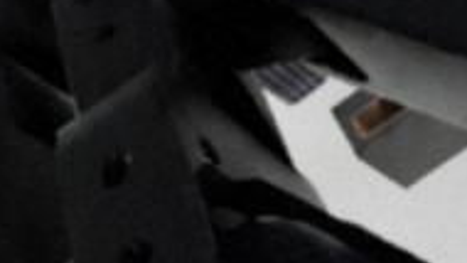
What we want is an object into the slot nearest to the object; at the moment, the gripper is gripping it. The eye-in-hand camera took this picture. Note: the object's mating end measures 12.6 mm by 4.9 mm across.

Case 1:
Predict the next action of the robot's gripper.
Shift the object 5.5 mm right and 3.5 mm up in the image. Then guide it straight in.
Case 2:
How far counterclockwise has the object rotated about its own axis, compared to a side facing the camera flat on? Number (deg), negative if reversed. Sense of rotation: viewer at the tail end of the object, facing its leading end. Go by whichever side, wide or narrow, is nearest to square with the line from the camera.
-16.9
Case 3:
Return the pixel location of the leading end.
[307, 86]
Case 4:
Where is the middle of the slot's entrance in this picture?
[381, 110]
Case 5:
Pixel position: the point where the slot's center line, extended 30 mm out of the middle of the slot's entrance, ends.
[330, 70]
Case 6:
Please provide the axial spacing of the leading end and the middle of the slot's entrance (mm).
31.8 mm
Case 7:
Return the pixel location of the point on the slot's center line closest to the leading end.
[327, 67]
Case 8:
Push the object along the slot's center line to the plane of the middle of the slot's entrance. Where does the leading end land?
[362, 127]
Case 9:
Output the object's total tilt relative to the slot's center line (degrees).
1.4°
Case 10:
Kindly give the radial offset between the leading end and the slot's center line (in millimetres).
6.5 mm
